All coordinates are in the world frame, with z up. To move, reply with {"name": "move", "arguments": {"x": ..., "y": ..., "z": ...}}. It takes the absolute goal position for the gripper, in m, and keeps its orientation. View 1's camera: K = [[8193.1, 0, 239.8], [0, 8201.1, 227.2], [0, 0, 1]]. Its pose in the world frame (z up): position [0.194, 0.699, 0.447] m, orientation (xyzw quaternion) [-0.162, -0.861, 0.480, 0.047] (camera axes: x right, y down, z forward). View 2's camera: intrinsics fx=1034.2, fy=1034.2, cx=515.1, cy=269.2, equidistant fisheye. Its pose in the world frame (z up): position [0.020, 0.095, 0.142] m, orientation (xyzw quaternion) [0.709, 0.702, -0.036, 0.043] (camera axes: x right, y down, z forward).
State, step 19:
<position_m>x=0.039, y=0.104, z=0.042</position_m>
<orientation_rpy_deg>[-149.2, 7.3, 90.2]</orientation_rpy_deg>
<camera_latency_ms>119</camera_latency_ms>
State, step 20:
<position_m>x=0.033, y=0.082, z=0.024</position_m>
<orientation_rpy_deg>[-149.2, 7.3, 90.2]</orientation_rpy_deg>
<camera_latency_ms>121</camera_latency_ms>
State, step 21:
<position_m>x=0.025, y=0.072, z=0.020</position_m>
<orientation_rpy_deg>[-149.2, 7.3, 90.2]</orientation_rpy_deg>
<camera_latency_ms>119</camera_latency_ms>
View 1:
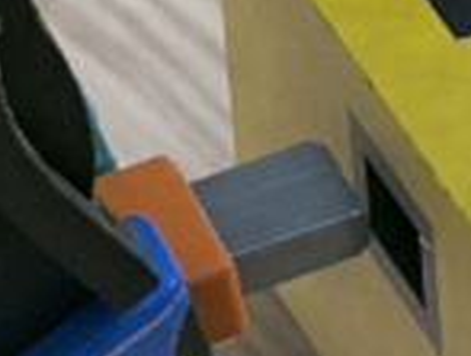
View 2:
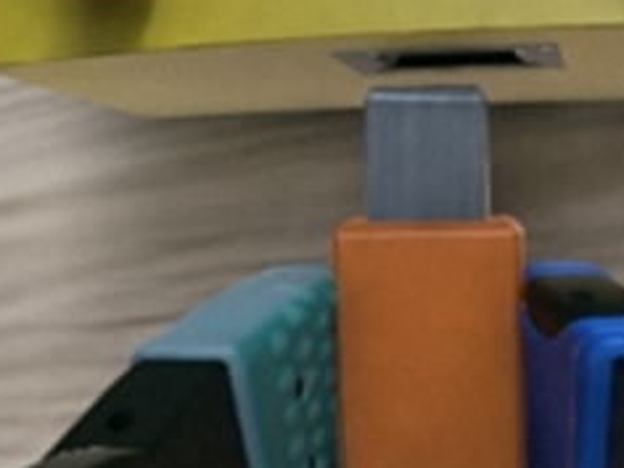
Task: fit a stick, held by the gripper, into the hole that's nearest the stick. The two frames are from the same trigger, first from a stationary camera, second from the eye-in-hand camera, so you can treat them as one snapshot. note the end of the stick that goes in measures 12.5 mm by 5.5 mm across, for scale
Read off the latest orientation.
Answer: [-149.2, 7.3, 90.2]
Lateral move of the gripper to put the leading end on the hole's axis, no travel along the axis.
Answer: {"name": "move", "arguments": {"x": 0.025, "y": 0.074, "z": 0.016}}
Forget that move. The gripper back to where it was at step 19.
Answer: {"name": "move", "arguments": {"x": 0.039, "y": 0.104, "z": 0.042}}
